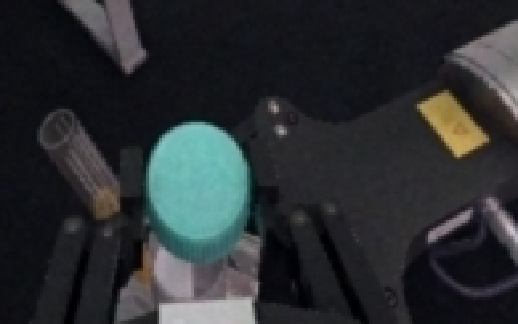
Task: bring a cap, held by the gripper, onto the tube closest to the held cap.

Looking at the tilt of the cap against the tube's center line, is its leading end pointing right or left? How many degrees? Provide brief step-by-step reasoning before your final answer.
Leading end at (197, 195)
10 mm back along its center line: (197, 182)
If it were straight, that would be at (196, 178)
The difference has a component of 0.2 px right
At about 3.14 px/mm, that's 0.2 / 3.14 = 0.1 mm
Its top leans asin(0.1 / 10) = 1° that way, so its leading end points left
Answer: 1 degree left

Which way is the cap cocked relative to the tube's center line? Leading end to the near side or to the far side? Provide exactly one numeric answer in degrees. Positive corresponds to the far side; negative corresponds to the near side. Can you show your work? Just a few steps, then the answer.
If it were straight, the cap would be seen about 25° from end-on
It's seen about 20° from end-on
Its top leans 25 - 20 = 5° to the near side, so its leading end points to the far side
Answer: 5

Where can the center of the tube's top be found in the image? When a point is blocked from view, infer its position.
(187, 249)

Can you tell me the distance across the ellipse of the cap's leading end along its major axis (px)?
126

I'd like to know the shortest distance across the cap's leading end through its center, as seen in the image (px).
104

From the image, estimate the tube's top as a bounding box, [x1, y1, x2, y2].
[147, 202, 227, 302]

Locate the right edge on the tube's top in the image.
(228, 249)

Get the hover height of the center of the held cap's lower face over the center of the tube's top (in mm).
29.2

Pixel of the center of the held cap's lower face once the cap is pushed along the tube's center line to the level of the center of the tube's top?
(197, 240)
